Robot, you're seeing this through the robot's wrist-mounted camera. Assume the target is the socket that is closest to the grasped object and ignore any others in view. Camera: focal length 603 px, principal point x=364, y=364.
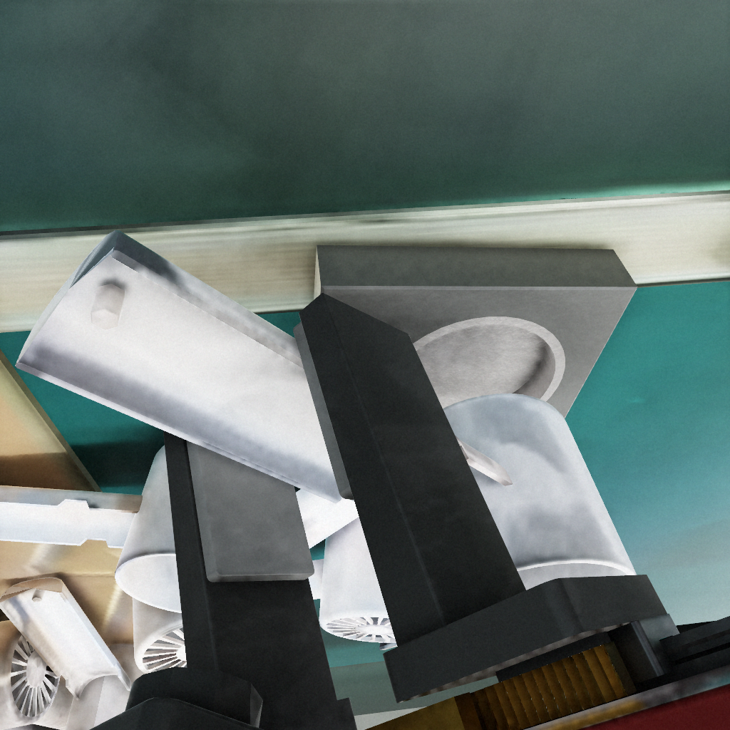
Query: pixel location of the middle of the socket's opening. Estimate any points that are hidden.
x=472, y=385

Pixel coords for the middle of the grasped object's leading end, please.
x=481, y=446

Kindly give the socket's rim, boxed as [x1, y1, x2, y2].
[390, 324, 555, 434]

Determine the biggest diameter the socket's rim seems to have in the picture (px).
169 px

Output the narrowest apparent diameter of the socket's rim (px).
103 px

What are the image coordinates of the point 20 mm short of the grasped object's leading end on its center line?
x=497, y=499

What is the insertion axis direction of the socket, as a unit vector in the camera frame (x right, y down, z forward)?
[-0.12, -0.73, 0.67]

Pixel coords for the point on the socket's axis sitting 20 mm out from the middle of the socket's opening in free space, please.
x=486, y=429

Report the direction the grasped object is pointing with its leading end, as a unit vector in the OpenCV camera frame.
[-0.12, -0.72, 0.68]

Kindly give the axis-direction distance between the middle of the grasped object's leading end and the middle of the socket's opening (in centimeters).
2.81 cm

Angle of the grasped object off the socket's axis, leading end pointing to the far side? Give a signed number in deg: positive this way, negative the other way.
1

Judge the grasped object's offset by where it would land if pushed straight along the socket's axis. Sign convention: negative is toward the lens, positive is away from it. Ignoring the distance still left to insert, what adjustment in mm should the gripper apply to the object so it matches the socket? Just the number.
3.6
